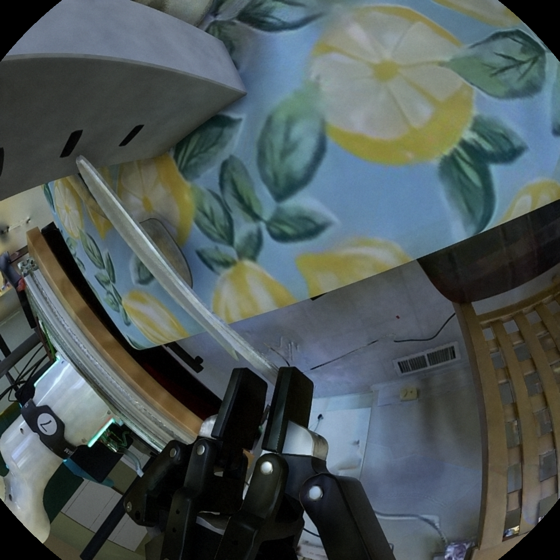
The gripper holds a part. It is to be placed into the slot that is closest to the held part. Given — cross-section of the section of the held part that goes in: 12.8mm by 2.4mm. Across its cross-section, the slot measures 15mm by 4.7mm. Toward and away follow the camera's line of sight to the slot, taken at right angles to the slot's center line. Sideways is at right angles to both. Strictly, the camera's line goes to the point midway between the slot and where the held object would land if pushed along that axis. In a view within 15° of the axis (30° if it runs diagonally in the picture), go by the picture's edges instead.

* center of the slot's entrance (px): (71, 144)
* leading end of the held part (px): (77, 157)
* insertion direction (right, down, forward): [-0.38, -0.86, -0.34]
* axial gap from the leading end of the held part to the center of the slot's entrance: 3 mm
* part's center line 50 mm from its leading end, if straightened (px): (127, 276)
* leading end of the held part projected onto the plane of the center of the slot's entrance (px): (75, 151)
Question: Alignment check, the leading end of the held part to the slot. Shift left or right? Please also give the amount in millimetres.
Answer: left, 1 mm
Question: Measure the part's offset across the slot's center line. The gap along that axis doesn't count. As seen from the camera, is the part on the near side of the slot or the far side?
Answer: far
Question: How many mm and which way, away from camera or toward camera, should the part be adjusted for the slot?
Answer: 7 mm toward the camera.
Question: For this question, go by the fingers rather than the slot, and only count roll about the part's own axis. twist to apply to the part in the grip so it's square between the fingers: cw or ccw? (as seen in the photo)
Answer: cw
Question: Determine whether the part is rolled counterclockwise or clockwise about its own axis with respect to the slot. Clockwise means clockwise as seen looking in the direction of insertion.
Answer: counterclockwise
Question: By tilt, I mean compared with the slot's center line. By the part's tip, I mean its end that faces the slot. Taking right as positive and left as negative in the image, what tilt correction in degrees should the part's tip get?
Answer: 14°
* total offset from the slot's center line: 7 mm
